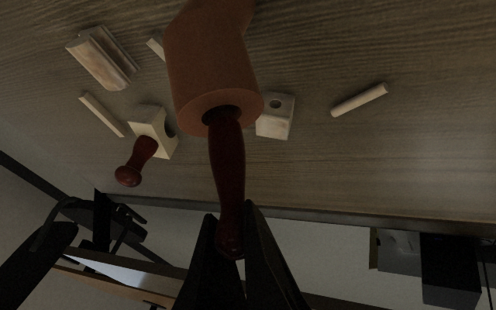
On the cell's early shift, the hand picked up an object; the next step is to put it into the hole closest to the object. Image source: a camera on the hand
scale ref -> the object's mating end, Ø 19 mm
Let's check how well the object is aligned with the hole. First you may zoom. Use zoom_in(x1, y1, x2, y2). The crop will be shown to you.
zoom_in(120, 40, 340, 260)
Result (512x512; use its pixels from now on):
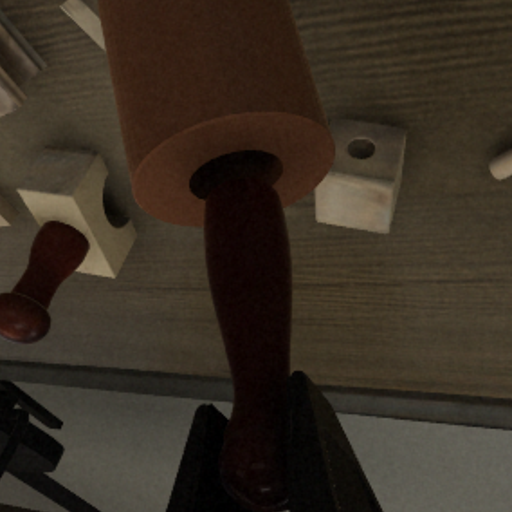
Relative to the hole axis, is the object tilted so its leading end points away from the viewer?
Yes
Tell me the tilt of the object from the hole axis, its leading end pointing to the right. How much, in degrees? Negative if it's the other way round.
6
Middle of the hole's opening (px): (236, 177)
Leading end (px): (242, 203)
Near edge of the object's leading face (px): (237, 176)
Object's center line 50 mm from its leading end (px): (260, 395)
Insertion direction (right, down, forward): [-0.25, -0.90, 0.37]
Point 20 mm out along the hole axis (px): (255, 253)
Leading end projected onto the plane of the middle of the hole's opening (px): (236, 178)
